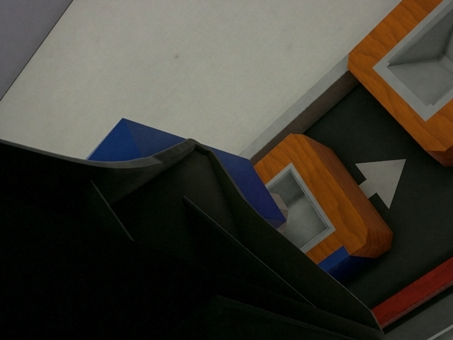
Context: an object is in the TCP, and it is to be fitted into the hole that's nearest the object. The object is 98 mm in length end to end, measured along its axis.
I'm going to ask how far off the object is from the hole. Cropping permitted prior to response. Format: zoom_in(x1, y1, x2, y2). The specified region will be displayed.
zoom_in(140, 120, 350, 330)
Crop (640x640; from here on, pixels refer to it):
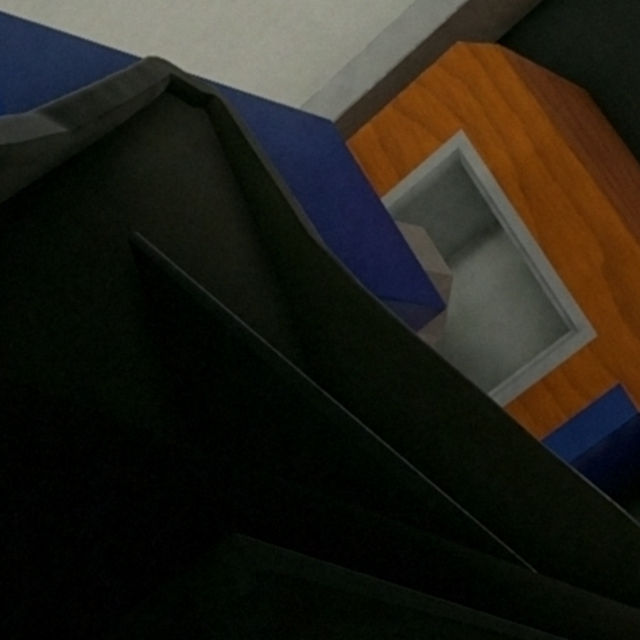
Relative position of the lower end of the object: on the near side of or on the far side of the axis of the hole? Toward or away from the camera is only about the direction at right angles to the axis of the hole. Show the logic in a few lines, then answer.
Leading end at (386,294), hole at (430,305)
Gap along the axis ≈ 16.5 mm
Pushed straight in, it lands at (445,306)
Its miss has a component of 14.3 px to the near side
Scale that way ≈ 5.85 px/mm
Offset = 14.3 / 5.85 = 2.4 mm
So: near side
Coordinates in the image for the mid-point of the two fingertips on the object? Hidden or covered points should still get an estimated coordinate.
(1,164)
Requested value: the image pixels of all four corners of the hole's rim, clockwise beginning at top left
(305,282), (457,151), (574,331), (403,462)
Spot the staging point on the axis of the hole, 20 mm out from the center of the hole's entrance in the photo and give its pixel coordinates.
(358,290)
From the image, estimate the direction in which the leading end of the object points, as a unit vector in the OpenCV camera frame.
[0.58, 0.16, 0.80]
